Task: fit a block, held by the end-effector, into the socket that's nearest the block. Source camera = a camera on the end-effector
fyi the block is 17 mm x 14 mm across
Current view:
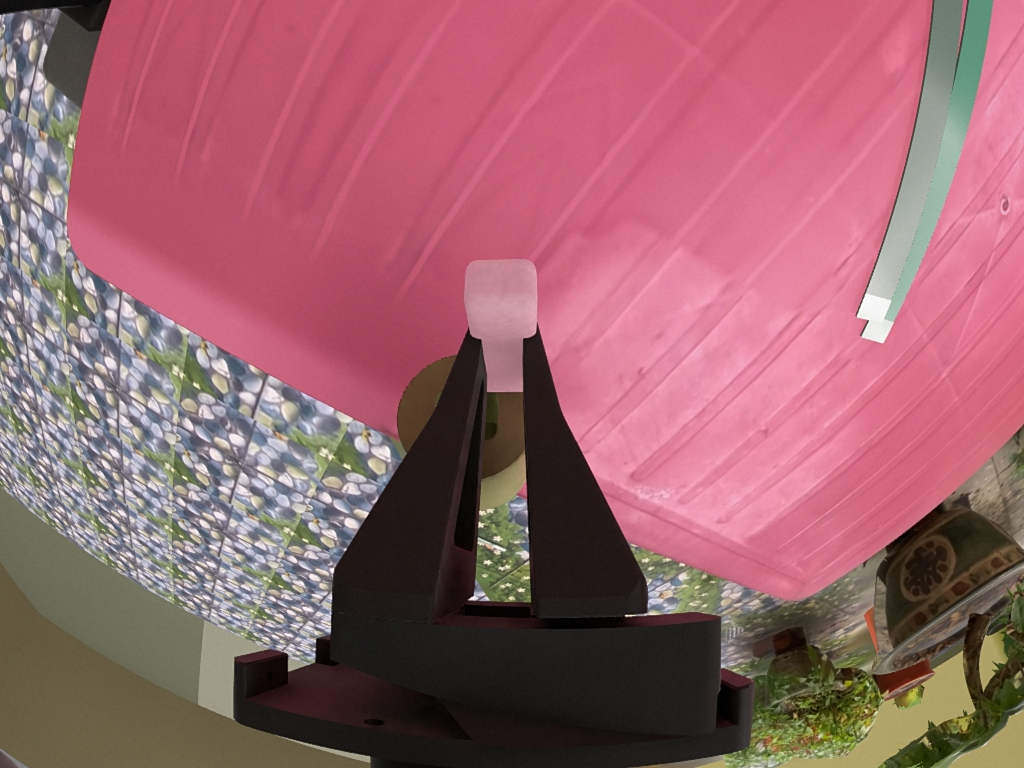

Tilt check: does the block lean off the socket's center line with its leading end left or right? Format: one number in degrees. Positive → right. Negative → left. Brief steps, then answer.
Leading end at (507, 375)
50 mm back along its center line: (500, 277)
If it were straight, that would be at (505, 272)
The difference has a component of 5.6 px left
At about 4.33 px/mm, that's 5.6 / 4.33 = 1.3 mm
Its back end leans asin(1.3 / 50) = 1° that way, so its leading end points right
Answer: 1
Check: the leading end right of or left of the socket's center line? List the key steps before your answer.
Leading end at (507, 375), socket at (466, 413)
Gap along the axis ≈ 14.8 mm
Pushed straight in, it lands at (507, 395)
Its miss has a component of 43.7 px right
Scale that way ≈ 2.89 px/mm
Offset = 43.7 / 2.89 = 15.1 mm
Answer: Right
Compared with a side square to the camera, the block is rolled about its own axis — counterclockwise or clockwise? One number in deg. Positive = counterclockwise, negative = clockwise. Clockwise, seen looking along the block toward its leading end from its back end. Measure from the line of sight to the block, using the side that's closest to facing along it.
-4
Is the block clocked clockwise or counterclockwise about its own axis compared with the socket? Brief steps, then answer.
Across its leading end, its midline runs from (482, 375) to (532, 374)
Matched to the socket, that would run from (482, 374) to (532, 375)
So it's rolled about 2° counterclockwise
Answer: Counterclockwise
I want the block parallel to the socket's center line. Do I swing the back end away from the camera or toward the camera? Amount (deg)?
1 deg away
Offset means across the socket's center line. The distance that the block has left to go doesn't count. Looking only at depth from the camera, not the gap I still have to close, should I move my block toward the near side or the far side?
Toward the near side.
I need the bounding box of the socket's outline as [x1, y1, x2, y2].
[433, 388, 498, 440]
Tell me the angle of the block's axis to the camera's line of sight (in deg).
27
